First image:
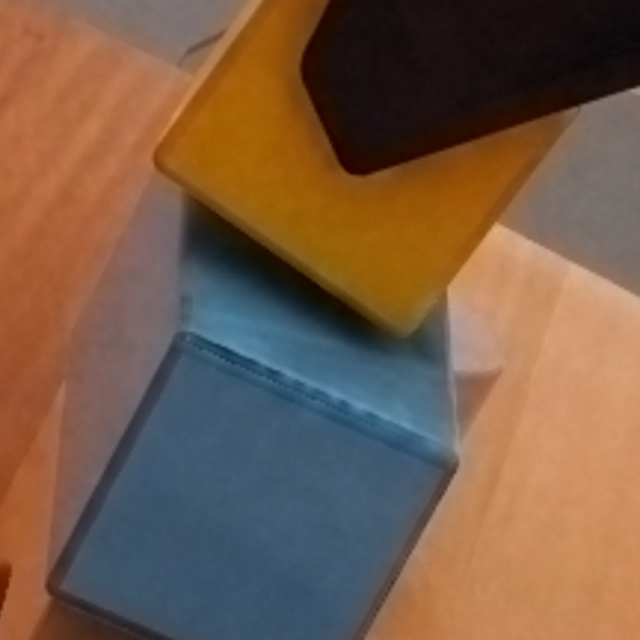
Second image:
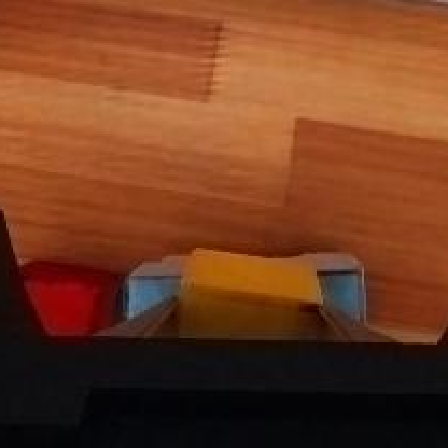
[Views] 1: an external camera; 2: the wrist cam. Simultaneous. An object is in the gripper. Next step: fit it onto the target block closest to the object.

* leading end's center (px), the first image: (295, 208)
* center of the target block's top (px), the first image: (320, 269)
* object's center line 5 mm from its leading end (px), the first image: (325, 168)
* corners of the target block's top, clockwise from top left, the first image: (189, 95), (447, 213), (466, 463), (177, 333)
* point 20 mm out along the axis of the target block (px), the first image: (414, 93)
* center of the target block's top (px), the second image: (244, 338)
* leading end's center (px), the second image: (246, 319)
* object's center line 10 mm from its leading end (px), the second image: (245, 336)
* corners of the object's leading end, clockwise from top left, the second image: (194, 246), (315, 263), (300, 396), (175, 378)
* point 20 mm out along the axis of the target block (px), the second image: (243, 360)
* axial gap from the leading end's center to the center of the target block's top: 4.4 mm
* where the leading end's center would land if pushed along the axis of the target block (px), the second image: (246, 316)
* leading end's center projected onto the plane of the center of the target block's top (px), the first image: (275, 246)
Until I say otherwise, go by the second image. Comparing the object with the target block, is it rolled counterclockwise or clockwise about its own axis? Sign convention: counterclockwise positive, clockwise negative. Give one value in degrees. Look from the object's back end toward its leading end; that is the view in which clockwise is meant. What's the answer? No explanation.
-9
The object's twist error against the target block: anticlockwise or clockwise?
The twist error is clockwise.
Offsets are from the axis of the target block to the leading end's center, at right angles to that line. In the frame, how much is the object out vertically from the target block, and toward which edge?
4.8 mm, toward the top edge
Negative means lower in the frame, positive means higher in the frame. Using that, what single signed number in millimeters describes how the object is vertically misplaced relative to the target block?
+4.8 mm
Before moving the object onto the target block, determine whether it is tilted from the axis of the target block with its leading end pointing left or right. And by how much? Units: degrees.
1° right
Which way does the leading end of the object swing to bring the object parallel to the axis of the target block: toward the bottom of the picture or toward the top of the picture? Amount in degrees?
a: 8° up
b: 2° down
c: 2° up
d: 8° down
d
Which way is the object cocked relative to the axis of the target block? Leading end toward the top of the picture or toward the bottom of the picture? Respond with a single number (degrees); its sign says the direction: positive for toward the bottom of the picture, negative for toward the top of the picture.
-8
